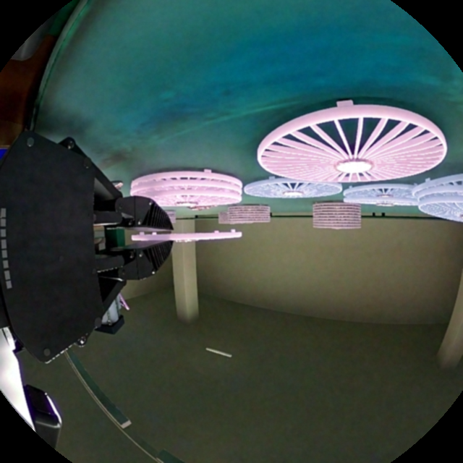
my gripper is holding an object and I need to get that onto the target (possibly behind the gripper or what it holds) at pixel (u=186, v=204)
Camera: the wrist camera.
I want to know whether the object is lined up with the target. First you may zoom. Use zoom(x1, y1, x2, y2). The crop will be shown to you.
zoom(90, 150, 240, 300)
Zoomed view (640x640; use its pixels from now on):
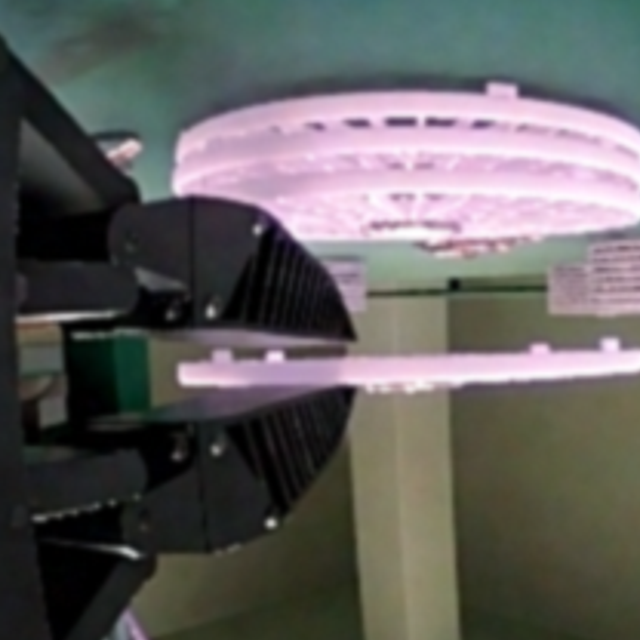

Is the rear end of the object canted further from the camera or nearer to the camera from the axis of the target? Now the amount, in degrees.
3 deg nearer

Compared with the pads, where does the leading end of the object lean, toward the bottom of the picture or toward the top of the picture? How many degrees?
89 deg up
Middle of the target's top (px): [411, 234]
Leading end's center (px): [411, 346]
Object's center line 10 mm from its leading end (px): [412, 379]
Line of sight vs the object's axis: 89 deg
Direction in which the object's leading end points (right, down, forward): [-0.03, -1.00, 0.00]
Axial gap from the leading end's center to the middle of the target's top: 34.0 mm
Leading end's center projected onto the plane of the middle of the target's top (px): [410, 234]
